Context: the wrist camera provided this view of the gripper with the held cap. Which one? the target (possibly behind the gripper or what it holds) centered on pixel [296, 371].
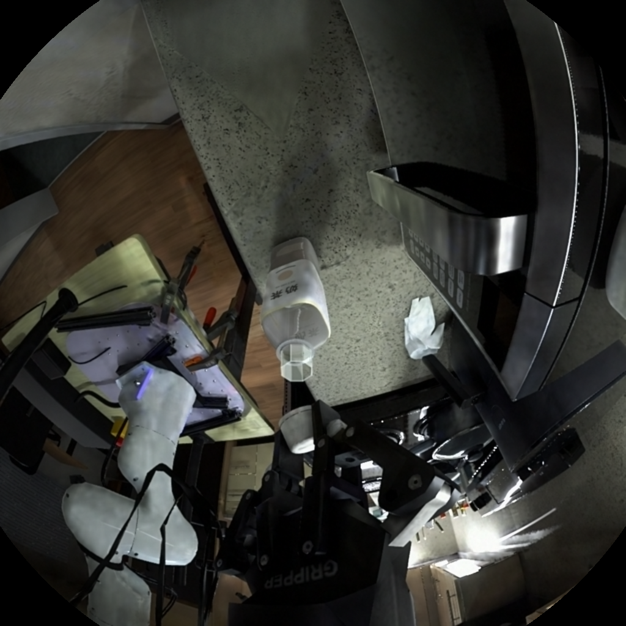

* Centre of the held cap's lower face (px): [299, 416]
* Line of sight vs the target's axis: 49.1°
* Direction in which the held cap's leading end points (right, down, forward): [-0.40, -0.60, 0.69]
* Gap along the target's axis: 0.037 m
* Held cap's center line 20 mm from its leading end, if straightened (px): [300, 442]
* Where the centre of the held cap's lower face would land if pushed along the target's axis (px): [298, 376]
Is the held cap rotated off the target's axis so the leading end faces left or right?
Left
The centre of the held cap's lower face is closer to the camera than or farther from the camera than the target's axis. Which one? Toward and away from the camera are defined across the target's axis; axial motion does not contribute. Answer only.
Farther
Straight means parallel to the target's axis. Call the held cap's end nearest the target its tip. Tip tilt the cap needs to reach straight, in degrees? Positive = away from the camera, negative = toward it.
+4.1°
